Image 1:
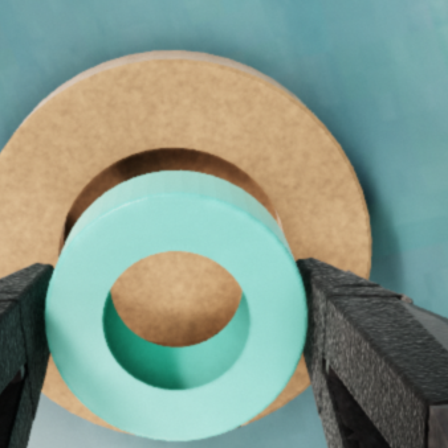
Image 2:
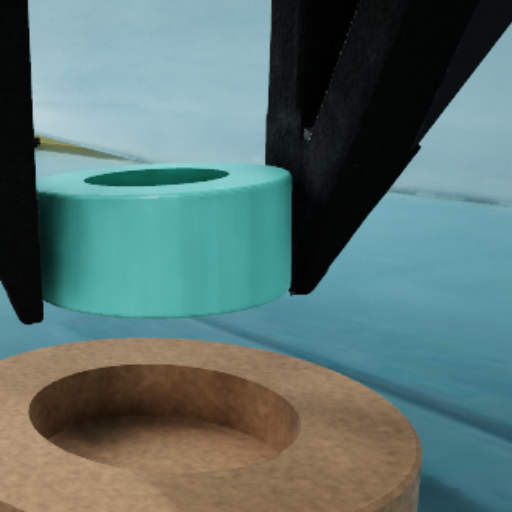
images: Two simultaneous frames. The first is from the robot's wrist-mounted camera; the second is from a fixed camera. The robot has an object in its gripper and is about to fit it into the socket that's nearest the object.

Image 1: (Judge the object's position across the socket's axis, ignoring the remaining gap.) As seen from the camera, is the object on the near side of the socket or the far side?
near
